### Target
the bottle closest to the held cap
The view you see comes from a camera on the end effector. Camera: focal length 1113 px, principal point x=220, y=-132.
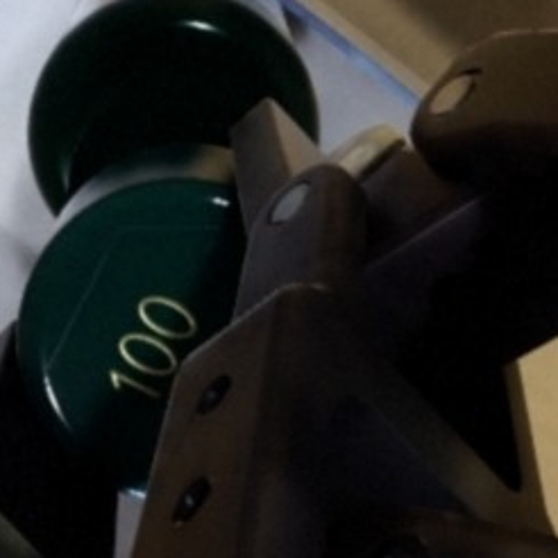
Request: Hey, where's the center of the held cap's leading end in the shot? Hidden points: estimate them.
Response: x=187, y=287
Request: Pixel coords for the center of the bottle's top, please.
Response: x=172, y=188
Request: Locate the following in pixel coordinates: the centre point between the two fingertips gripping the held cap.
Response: x=174, y=272
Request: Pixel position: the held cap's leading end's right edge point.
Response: x=334, y=291
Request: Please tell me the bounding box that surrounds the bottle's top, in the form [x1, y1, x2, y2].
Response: [68, 86, 276, 289]
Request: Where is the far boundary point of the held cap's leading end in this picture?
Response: x=184, y=431
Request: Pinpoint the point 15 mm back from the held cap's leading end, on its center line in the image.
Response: x=182, y=338
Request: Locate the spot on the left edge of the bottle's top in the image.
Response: x=66, y=187
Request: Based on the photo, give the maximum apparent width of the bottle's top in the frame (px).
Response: 210 px
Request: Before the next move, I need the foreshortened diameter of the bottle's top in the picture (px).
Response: 203 px
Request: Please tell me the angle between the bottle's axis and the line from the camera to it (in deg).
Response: 20 degrees
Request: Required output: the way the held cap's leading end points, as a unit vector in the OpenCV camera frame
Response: [0.02, -0.04, 1.00]
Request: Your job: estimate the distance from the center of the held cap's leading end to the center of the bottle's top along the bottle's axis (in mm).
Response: 16 mm
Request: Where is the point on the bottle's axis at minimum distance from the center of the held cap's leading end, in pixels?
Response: x=170, y=231
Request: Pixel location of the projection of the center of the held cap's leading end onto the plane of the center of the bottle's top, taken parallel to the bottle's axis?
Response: x=187, y=238
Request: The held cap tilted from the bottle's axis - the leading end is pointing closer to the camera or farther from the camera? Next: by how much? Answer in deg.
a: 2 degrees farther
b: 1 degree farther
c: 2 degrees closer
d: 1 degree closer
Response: a
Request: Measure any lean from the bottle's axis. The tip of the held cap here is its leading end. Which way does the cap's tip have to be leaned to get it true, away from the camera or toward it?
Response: Toward
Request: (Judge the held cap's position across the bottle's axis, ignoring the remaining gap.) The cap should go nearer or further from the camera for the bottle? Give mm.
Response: Nearer, 8 mm.
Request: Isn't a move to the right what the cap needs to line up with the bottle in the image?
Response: No
